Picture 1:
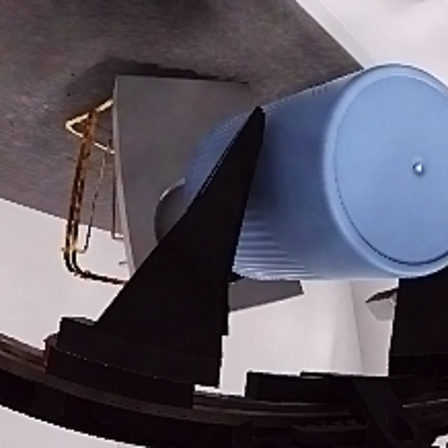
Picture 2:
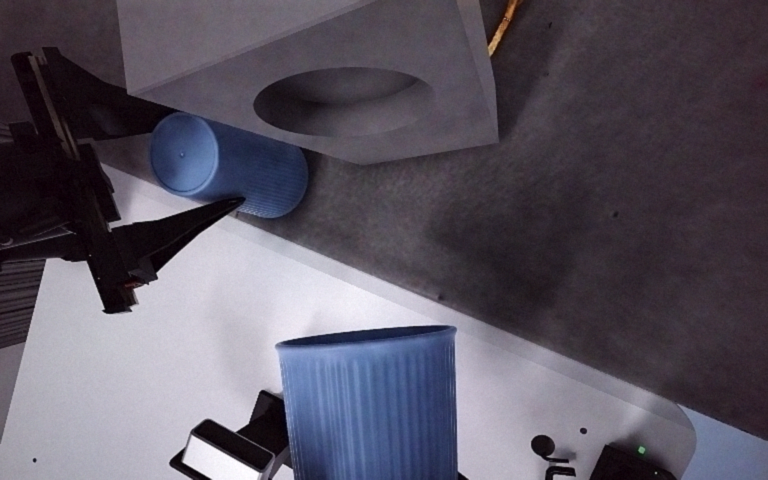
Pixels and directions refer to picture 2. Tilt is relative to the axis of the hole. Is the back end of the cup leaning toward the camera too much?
Yes

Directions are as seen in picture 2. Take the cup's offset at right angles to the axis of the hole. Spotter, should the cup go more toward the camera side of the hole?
No

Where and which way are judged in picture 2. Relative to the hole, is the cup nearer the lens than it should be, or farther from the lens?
Nearer

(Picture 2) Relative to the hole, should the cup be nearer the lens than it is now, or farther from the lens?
Farther
